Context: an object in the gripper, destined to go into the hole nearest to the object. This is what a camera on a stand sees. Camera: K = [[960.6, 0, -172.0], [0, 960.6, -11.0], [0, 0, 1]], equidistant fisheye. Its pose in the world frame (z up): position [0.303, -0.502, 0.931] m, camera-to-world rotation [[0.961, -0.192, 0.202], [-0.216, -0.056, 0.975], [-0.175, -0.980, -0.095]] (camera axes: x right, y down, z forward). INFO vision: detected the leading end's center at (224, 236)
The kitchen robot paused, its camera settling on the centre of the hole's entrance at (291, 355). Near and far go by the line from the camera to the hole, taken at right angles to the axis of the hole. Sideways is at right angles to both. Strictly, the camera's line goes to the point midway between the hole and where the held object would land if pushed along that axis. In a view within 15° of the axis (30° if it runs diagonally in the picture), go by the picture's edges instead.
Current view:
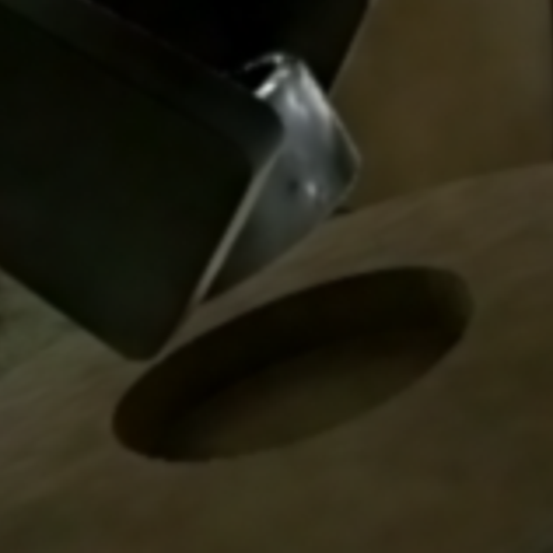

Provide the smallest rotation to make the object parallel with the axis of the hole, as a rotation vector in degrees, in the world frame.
[2, 10, -2]
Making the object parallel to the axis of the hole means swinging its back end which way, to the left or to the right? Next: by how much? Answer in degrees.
10° right
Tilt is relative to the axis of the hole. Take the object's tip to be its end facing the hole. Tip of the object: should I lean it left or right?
Left.
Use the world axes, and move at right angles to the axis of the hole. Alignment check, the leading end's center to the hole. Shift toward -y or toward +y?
-y
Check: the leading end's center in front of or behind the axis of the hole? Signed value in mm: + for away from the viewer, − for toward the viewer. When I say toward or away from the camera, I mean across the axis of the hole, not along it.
5.7
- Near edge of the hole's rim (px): (319, 434)
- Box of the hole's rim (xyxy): [111, 266, 473, 461]
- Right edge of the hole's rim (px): (465, 279)
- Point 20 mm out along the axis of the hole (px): (216, 143)
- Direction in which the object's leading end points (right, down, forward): [0.52, 0.84, -0.15]
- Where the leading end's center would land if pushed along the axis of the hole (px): (261, 343)
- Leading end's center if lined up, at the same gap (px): (252, 242)
